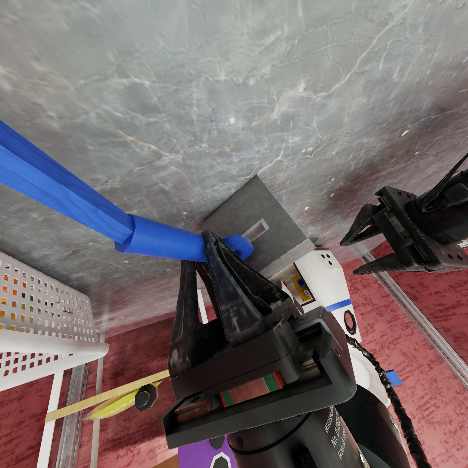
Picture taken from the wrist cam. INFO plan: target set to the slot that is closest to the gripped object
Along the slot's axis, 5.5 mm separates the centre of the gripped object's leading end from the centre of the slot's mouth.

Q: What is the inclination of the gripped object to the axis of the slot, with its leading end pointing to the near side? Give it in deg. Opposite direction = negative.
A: -6
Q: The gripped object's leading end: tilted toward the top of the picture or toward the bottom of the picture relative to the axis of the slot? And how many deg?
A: 4° up
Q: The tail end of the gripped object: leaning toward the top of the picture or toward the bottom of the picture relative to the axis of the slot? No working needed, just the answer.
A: down
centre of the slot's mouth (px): (247, 237)
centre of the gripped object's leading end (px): (240, 256)
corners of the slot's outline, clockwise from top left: (232, 243), (260, 221), (265, 229), (236, 252)
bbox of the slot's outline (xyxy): [232, 221, 265, 252]
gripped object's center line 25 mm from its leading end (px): (227, 253)
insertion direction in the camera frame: [0.58, 0.30, 0.76]
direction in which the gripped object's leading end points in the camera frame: [0.53, 0.21, 0.82]
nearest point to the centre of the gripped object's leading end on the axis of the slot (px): (245, 235)
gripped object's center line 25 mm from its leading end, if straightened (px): (226, 251)
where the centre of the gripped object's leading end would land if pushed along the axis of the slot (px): (243, 257)
